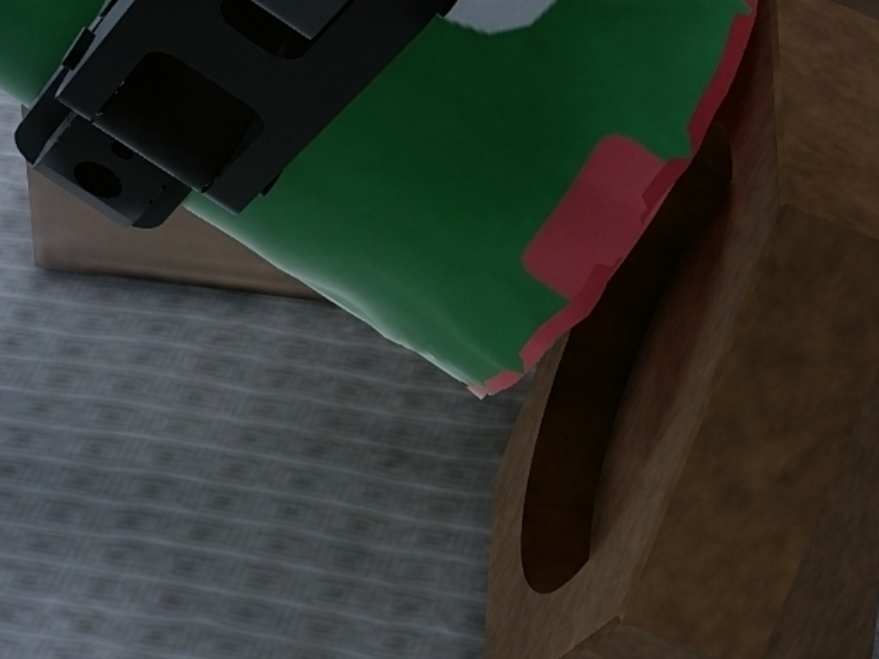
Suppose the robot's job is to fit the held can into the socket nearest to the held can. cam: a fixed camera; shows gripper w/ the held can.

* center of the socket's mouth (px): [621, 355]
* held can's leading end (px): [617, 197]
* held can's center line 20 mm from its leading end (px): [496, 116]
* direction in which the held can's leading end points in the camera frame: [0.82, 0.53, 0.20]
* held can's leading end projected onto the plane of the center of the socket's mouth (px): [669, 217]
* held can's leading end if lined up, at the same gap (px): [569, 335]

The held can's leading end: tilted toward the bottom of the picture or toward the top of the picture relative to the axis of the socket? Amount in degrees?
12 deg down

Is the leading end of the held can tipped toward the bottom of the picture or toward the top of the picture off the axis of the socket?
down

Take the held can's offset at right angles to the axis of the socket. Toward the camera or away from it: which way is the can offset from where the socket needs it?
Away

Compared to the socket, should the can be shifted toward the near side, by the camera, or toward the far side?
Toward the near side, 2.8 mm.

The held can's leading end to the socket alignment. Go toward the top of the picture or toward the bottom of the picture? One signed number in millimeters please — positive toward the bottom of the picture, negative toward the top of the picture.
20.0
